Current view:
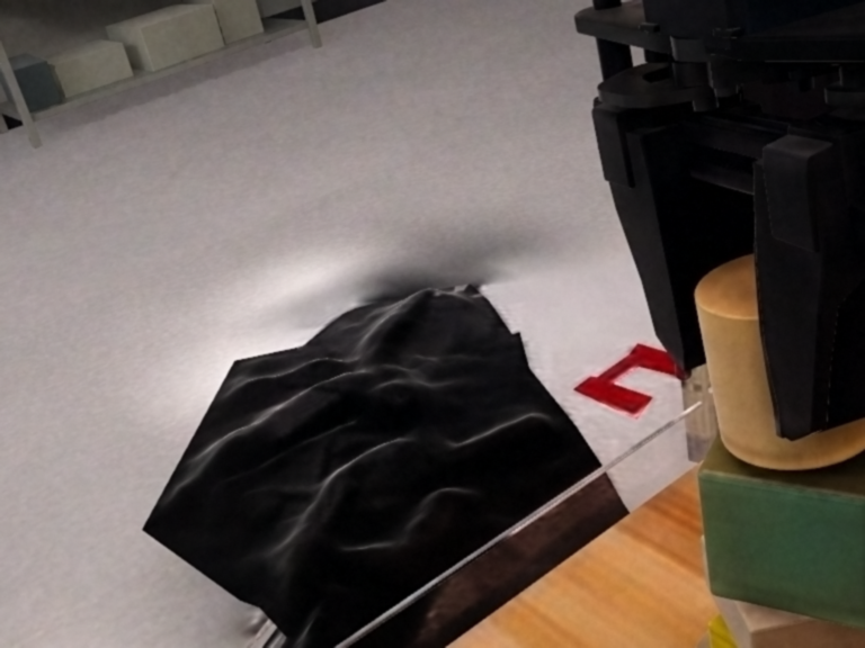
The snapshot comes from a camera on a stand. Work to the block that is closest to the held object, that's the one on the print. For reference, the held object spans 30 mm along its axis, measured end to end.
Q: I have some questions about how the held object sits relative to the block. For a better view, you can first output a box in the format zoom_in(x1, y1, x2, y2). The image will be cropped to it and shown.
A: zoom_in(545, 320, 865, 640)
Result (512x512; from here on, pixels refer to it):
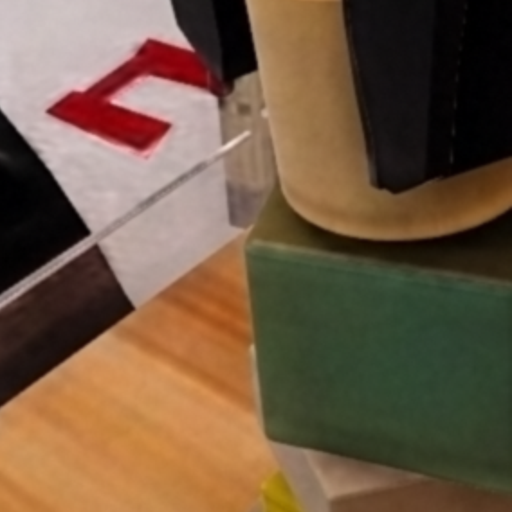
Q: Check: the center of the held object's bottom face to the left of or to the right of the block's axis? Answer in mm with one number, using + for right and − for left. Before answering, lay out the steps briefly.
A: Lower end at [406, 173], block at [403, 195]
Gap along the axis ≈ 3.0 mm
Pushed straight on, it lands at [407, 194]
Its miss has a component of 3.5 px right
Scale that way ≈ 9.15 px/mm
Offset = 3.5 / 9.15 = 0.4 mm
Answer: 0.4
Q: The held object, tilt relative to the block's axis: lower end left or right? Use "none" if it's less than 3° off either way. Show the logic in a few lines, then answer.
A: Lower end at [406, 173]
10 mm back along its center line: [394, 98]
If it were straight, that would be at [402, 100]
The difference has a component of 7.7 px left
At about 9.42 px/mm, that's 7.7 / 9.42 = 0.8 mm
Its tail end leans asin(0.8 / 10) = 5° that way, so its lower end points right
Answer: Right
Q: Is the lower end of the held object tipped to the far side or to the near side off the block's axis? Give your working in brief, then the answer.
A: If it were straight, the held object would be seen about 55° from end-on
It's seen about 58° from end-on
Its tail end leans 58 - 55 = 3° to the far side, so its lower end points to the near side
Answer: Near side
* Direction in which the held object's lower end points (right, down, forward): [0.27, 0.88, 0.38]
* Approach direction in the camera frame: [0.21, 0.87, 0.45]
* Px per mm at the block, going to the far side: 5.1
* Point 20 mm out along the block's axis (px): [396, 48]
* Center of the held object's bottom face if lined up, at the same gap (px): [402, 174]
